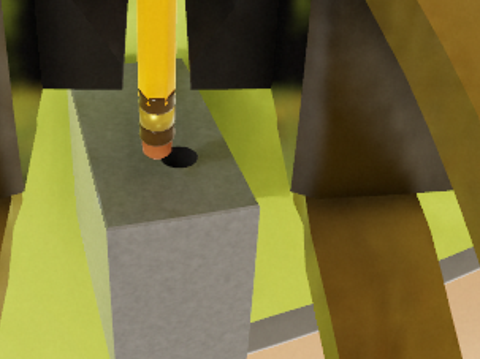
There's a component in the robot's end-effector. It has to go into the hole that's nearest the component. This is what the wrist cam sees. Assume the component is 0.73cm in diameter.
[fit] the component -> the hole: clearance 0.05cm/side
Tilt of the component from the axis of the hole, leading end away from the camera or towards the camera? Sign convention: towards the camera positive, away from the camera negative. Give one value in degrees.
-9
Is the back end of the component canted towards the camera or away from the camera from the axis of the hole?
towards
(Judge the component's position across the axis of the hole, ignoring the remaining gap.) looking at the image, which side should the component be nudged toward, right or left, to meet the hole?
right
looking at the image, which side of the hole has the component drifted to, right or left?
left
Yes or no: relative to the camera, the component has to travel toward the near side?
No
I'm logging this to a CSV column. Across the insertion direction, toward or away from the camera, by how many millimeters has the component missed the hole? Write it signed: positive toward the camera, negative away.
6.5
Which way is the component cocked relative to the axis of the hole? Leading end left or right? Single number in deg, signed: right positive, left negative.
0
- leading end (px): (157,153)
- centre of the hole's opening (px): (179,157)
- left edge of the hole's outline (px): (160,157)
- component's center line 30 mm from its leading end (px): (156,38)
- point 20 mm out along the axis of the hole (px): (179,79)
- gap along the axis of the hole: 5.7 mm
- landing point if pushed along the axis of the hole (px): (157,174)
